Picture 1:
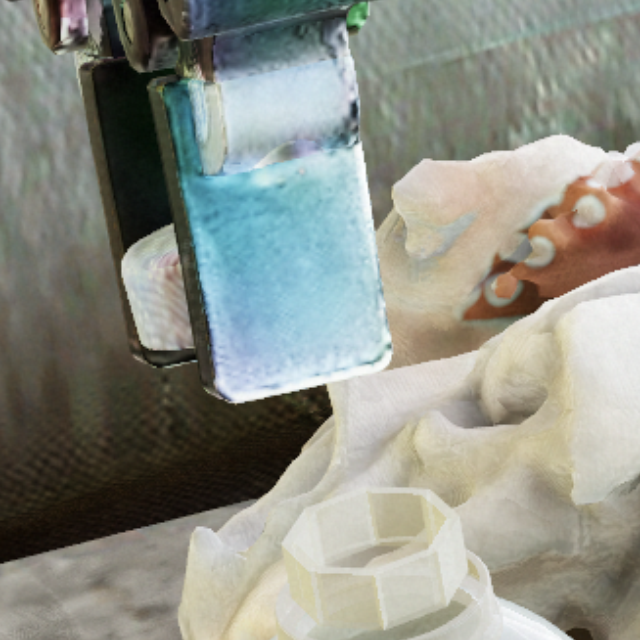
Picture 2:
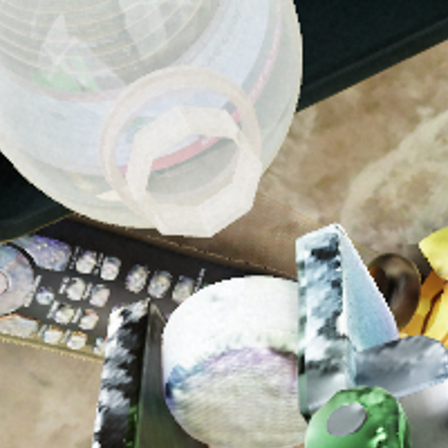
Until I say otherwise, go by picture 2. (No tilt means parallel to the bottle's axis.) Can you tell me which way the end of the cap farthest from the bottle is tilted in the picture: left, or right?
Left
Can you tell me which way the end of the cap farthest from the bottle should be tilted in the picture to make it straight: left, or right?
Right
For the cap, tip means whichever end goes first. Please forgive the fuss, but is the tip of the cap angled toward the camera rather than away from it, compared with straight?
Yes
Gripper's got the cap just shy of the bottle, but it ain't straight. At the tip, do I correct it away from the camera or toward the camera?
Away
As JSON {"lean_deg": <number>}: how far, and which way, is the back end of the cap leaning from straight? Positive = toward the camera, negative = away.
{"lean_deg": -4}
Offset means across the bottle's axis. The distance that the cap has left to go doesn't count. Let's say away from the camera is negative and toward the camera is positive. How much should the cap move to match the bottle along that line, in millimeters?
+8.9 mm
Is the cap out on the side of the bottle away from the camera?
Yes
